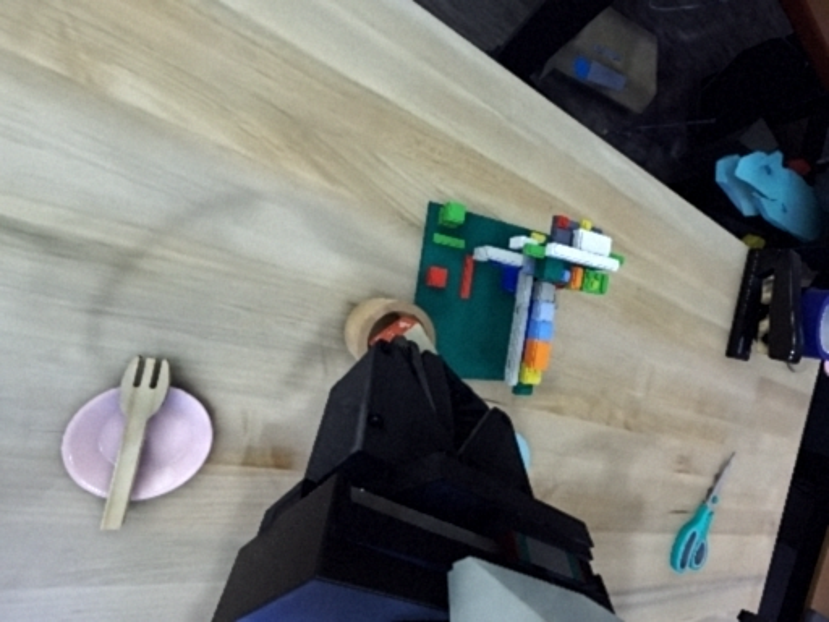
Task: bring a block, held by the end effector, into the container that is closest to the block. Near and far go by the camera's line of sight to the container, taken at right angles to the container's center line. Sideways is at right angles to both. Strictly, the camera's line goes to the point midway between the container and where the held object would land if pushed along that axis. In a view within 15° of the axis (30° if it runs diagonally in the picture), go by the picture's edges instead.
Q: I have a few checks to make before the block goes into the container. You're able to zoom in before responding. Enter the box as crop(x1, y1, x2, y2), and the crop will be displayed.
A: crop(320, 270, 490, 440)
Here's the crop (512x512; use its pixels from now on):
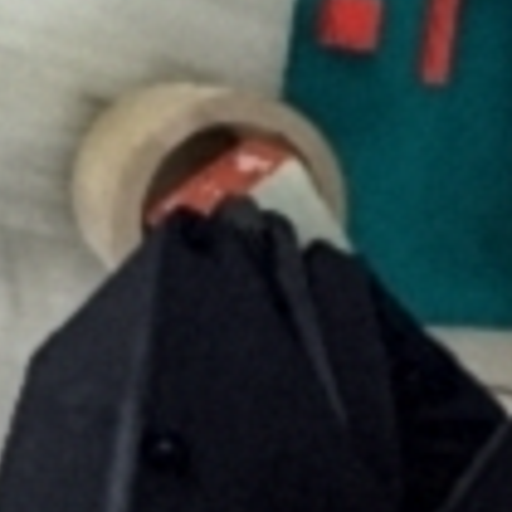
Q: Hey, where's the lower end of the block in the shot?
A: (230, 228)
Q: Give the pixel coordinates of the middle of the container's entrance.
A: (235, 217)
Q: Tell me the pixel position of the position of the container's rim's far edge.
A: (310, 259)
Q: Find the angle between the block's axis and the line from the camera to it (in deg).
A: 22°
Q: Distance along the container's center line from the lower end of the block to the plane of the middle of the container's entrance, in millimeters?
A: Can't tell exactly from this far: about 0 to 15 mm. A closer look would help.
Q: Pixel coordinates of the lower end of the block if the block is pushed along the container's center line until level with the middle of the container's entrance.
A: (228, 227)
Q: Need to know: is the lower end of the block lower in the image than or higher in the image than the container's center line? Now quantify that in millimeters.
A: Lower, 2.9 mm
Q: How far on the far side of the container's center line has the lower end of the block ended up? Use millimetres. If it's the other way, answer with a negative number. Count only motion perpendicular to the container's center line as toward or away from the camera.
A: -0.4
